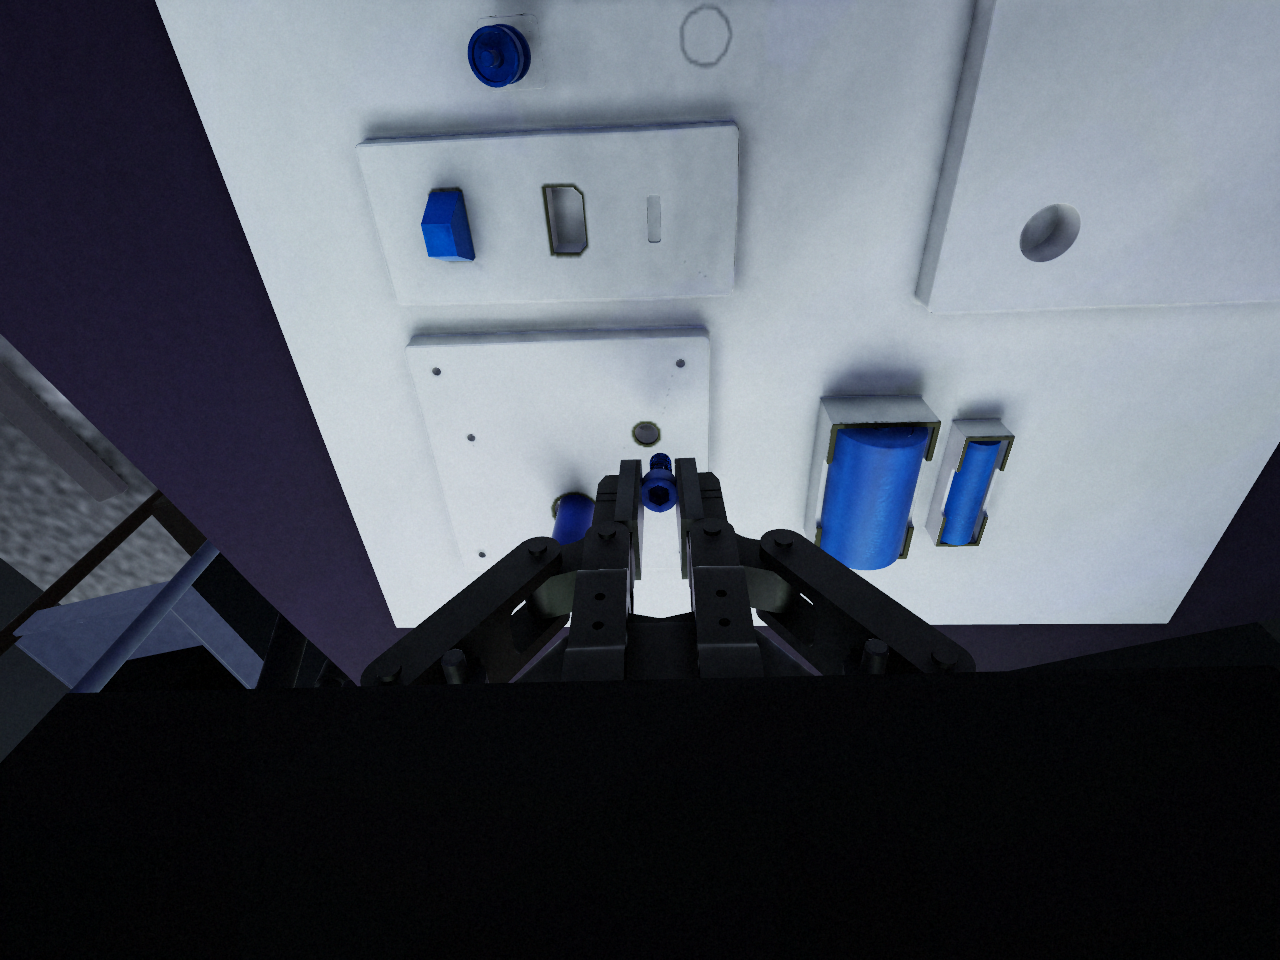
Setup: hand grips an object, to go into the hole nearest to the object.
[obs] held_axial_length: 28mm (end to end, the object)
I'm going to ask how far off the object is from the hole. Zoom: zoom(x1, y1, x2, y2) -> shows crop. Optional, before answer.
zoom(600, 390, 760, 550)
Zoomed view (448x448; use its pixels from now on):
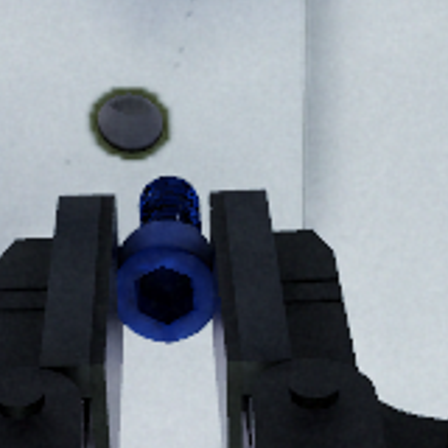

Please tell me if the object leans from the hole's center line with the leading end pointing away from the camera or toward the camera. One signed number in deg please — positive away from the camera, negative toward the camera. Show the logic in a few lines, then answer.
Leading end at (169, 202)
20 mm back along its center line: (166, 265)
If it were straight, that would be at (167, 293)
The difference has a component of 26.1 px toward the camera
At about 6.74 px/mm, that's 26.1 / 6.74 = 3.9 mm
Its back end leans asin(3.9 / 20) = 11° that way, so its leading end points away from the camera
So: 11

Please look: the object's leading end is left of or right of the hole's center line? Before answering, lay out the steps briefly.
Leading end at (169, 202), hole at (130, 123)
Gap along the axis ≈ 20.0 mm
Pushed straight in, it lands at (170, 123)
Its miss has a component of 39.8 px right
Scale that way ≈ 7.2 px/mm
Offset = 39.8 / 7.2 = 5.5 mm
So: Right

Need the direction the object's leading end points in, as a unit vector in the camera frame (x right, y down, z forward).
[0.04, -0.41, 0.91]

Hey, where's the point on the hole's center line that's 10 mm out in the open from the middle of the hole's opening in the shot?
(128, 162)
